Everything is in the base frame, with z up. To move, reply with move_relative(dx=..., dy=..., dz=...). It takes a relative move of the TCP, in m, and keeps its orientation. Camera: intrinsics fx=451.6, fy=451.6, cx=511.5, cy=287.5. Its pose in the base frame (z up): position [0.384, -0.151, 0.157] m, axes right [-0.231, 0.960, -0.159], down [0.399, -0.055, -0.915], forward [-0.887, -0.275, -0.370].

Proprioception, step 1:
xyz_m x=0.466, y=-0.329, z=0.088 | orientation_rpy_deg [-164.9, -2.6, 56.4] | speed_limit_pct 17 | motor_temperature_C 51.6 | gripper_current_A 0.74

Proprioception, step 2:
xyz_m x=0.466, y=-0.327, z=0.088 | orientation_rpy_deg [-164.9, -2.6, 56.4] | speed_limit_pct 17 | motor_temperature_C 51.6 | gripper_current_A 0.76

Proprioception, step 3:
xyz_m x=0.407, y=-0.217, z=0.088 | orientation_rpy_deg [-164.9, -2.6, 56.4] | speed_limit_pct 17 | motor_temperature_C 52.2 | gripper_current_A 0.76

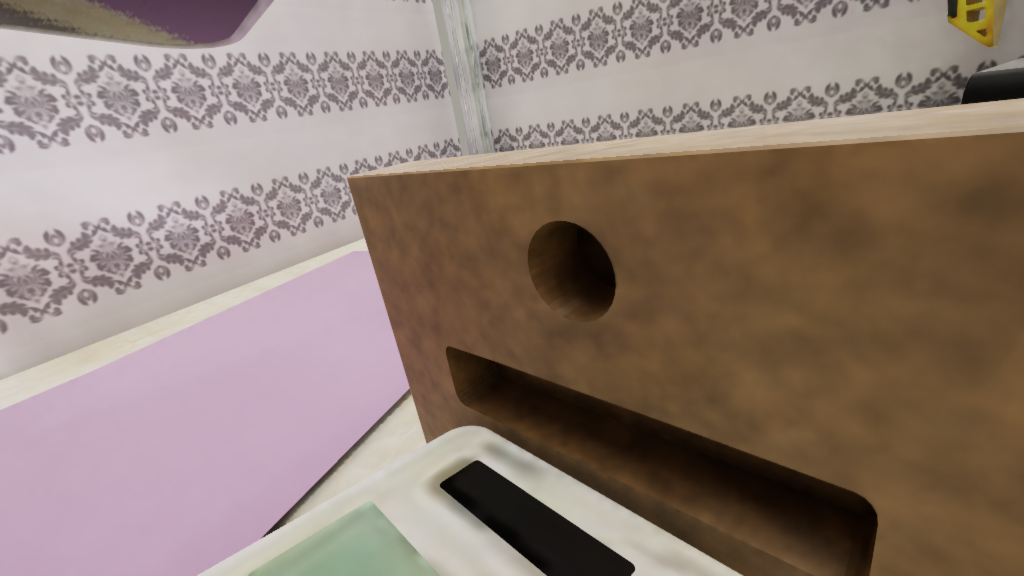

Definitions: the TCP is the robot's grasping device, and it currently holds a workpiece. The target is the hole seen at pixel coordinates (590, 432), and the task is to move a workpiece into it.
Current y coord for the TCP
-0.217

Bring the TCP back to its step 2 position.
move_relative(dx=0.059, dy=-0.110, dz=0.000)
